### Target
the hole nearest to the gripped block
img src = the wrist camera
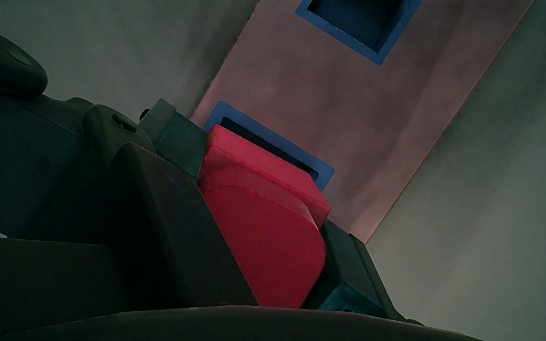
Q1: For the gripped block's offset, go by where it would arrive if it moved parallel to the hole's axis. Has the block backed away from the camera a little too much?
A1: Yes

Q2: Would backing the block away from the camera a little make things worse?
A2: Yes

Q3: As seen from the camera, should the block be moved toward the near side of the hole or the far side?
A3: near

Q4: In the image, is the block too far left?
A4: Yes

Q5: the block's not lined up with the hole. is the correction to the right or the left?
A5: to the right

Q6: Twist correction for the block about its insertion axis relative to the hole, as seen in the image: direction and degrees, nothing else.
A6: clockwise 1.8°

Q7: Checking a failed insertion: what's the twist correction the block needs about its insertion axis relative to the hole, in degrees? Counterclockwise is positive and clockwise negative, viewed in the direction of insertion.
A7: -1.8°

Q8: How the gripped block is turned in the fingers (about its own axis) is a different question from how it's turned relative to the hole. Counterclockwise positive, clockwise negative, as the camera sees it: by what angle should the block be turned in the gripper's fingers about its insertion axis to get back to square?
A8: -7.5°

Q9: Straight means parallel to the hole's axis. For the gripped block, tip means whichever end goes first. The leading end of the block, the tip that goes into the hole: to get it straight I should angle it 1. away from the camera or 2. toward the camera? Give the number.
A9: 2

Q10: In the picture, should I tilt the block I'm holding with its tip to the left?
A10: No
